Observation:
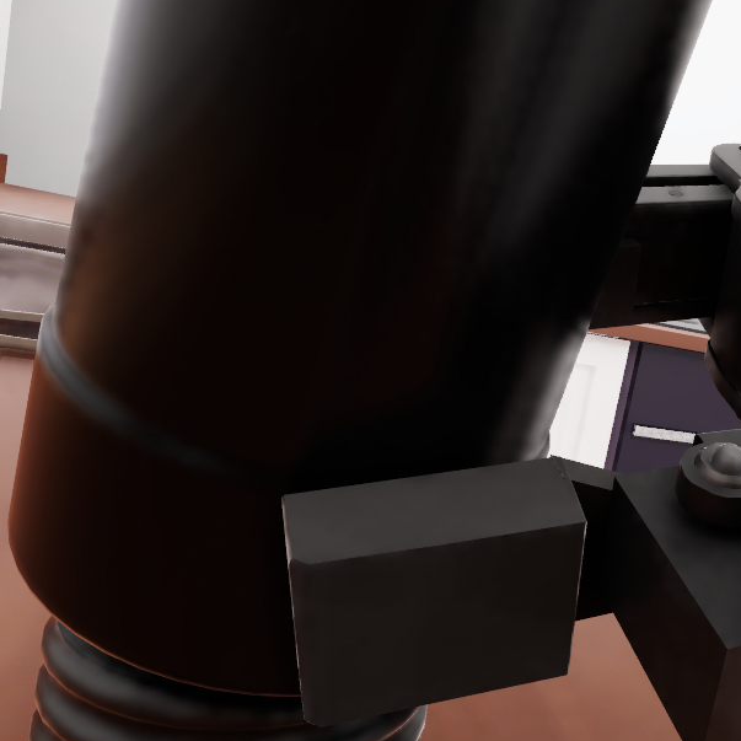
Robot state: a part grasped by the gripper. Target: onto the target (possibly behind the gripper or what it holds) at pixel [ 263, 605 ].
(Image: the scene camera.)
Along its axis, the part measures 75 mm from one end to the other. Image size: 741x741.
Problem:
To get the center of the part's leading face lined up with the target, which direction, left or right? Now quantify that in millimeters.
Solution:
left, 0.1 mm
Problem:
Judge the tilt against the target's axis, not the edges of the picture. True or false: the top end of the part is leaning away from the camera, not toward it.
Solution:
False
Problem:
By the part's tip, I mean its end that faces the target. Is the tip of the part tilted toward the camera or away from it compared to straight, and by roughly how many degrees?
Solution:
Away from the camera, 15°
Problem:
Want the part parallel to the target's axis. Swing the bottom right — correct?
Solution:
yes
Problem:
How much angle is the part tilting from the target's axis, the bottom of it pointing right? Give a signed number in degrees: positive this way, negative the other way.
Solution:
-5
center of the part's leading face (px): (277, 532)
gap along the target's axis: 7.6 mm
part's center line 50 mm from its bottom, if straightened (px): (364, 6)
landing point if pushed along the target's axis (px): (264, 605)
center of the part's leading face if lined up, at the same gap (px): (275, 532)
